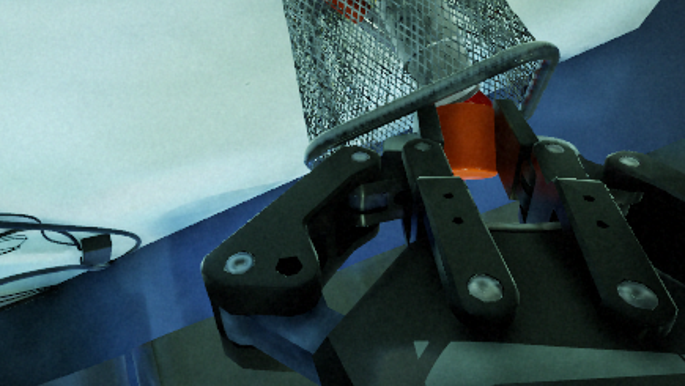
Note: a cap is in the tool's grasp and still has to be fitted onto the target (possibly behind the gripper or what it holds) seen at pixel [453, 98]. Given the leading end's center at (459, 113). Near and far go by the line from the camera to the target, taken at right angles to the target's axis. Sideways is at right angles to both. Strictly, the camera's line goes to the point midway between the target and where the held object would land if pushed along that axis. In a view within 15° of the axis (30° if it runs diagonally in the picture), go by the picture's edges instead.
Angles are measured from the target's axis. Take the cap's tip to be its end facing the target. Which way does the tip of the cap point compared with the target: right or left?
Right
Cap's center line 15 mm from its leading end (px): (460, 149)
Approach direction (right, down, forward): [-0.35, -0.90, 0.28]
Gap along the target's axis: 6.2 mm
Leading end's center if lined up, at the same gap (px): (460, 111)
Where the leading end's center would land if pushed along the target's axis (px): (453, 99)
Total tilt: 22 degrees
